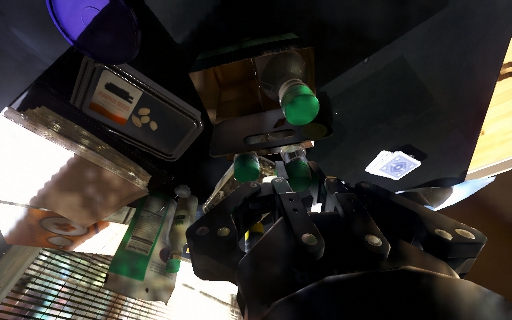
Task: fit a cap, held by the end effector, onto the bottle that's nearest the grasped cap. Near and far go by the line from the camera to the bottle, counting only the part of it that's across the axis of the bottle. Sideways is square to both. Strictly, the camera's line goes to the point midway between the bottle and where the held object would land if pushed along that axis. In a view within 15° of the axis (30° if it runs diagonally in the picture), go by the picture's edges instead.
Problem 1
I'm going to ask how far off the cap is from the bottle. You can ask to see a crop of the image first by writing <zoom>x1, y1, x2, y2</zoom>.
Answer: <zoom>240, 120, 340, 220</zoom>
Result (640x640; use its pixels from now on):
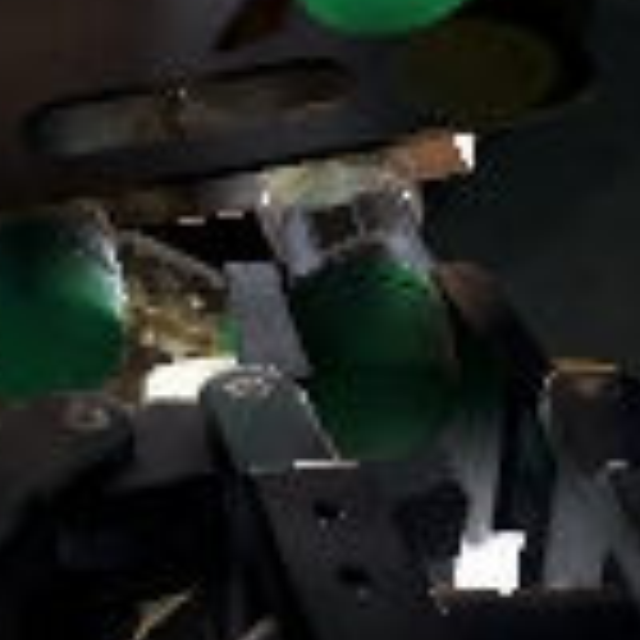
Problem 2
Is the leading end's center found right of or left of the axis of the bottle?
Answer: left
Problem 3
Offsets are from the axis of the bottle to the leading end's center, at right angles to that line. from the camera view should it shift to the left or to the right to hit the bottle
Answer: to the right
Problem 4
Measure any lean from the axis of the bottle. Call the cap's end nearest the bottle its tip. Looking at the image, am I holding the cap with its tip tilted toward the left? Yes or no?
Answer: No
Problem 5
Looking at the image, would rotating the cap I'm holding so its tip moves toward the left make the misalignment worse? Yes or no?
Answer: No
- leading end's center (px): [354, 314]
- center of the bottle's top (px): [365, 282]
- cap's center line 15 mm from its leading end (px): [367, 400]
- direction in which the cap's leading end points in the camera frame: [0.02, -0.76, 0.65]
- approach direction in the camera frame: [-0.08, -0.68, 0.73]
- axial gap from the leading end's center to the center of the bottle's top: 5.6 mm
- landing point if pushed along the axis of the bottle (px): [345, 287]
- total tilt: 8°
